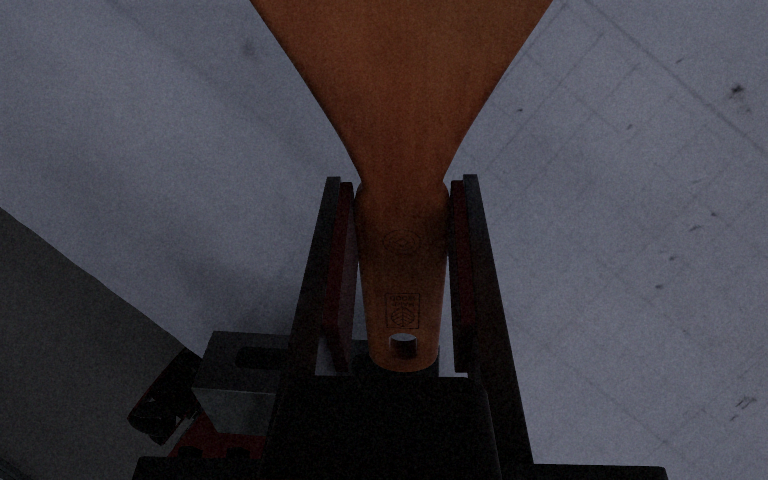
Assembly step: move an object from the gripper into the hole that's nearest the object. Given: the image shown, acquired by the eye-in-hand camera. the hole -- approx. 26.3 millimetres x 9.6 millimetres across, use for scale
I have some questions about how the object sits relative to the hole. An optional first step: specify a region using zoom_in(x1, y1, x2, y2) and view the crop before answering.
zoom_in(320, 170, 570, 420)
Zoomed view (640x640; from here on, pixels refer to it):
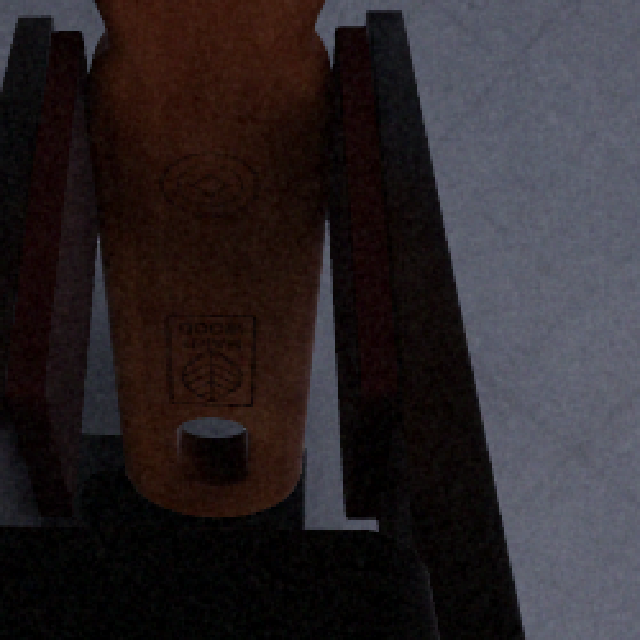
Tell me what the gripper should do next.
Swing the object's tail end 4° away from the viewer, pivoting on its leading end. Twist it 3° clockwise, as seen from its tail end. Move the object 0.69 cm to the left. Then slide it straight in.
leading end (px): [213, 498]
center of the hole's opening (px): [167, 503]
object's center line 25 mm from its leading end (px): [213, 412]
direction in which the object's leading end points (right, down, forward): [0.03, 0.65, 0.76]
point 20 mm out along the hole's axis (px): [163, 429]
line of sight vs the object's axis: 27°
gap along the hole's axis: 0.16 cm
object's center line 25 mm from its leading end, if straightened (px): [212, 402]
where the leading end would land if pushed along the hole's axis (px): [213, 503]
